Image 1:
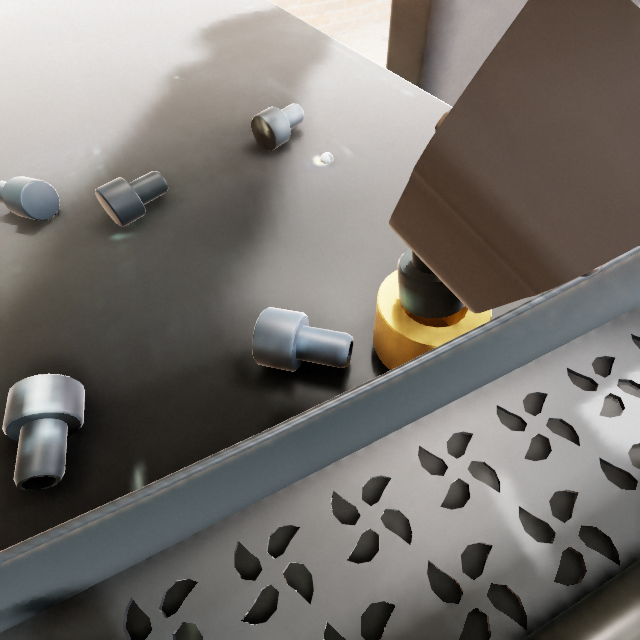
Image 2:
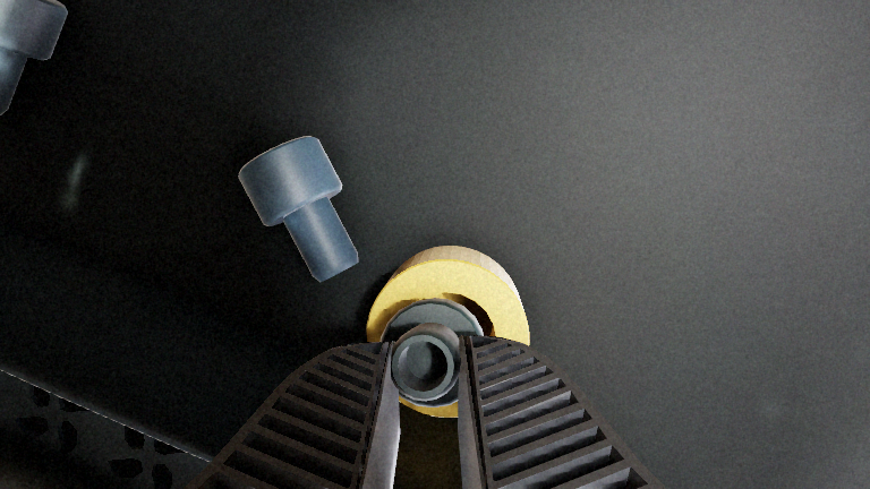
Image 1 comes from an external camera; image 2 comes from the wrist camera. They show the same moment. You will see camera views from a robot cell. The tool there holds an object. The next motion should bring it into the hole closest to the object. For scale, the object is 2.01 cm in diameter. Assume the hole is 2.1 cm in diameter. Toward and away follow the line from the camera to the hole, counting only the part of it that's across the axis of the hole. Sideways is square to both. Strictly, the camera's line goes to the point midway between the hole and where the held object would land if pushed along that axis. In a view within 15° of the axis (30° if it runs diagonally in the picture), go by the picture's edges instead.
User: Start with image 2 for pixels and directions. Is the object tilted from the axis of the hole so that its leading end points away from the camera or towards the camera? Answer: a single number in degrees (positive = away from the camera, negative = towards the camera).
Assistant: 11

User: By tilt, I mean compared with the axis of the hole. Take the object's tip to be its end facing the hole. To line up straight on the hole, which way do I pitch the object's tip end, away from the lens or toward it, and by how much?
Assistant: Toward the lens, 11°

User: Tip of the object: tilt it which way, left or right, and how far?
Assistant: 3° to the left

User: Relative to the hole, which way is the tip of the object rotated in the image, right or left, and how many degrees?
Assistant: Right, 3 degrees

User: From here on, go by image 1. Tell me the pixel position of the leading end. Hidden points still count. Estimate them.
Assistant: (432, 297)

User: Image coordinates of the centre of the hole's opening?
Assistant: (433, 300)

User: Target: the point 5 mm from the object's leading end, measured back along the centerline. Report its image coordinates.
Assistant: (433, 284)

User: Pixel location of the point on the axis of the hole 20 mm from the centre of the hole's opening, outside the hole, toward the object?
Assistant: (447, 253)

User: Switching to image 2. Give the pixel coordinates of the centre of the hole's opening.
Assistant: (446, 340)

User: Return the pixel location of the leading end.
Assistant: (436, 346)

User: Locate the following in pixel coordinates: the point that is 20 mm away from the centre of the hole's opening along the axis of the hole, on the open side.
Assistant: (441, 372)

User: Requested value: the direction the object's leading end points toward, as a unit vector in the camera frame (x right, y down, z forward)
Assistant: [0.07, 0.06, 1.00]

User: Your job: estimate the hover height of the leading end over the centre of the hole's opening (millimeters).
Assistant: 3.6 mm

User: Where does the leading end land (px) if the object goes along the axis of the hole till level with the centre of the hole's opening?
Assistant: (437, 341)

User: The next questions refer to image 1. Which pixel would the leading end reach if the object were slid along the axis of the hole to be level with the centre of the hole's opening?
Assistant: (430, 304)

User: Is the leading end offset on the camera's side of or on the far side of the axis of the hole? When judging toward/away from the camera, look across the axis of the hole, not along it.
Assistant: camera's side
